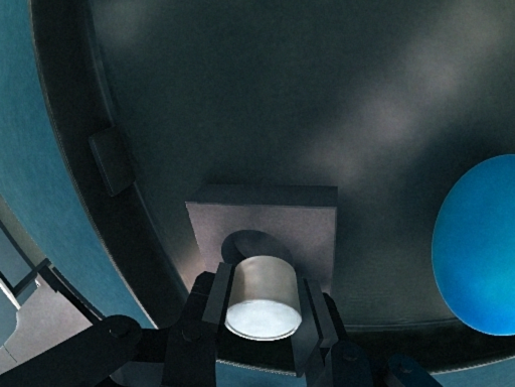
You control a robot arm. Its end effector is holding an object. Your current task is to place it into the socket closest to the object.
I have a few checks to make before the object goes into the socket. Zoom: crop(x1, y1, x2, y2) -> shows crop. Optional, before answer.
crop(190, 180, 360, 350)
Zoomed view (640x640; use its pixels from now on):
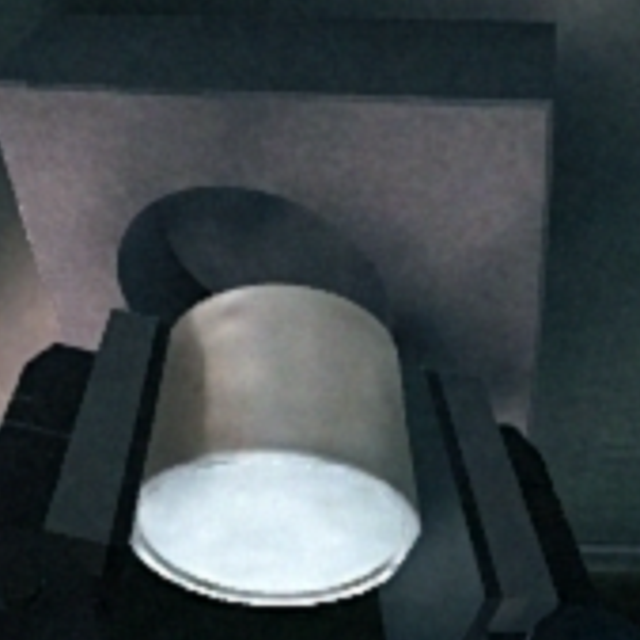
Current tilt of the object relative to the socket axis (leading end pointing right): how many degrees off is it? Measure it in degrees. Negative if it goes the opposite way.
-13
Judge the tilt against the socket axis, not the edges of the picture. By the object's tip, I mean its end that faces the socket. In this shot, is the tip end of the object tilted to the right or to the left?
It's tilted to the left.
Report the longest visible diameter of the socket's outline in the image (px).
286
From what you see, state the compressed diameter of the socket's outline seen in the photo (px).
197
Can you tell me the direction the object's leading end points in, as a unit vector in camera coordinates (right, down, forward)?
[0.06, -0.49, 0.87]
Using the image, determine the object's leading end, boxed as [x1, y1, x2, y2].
[163, 280, 399, 437]
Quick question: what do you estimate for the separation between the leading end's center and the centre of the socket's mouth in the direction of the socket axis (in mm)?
5.7
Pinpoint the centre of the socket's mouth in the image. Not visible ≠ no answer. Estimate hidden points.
[249, 302]
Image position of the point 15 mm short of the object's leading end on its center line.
[274, 469]
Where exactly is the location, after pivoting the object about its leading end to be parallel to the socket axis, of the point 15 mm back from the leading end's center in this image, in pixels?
[243, 464]
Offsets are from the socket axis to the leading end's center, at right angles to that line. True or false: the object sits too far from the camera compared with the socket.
True
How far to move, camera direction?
2.2 mm toward the camera.
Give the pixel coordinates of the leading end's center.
[280, 366]
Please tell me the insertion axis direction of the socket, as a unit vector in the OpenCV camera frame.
[0.28, -0.47, 0.84]
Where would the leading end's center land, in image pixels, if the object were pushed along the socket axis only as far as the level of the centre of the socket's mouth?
[292, 332]
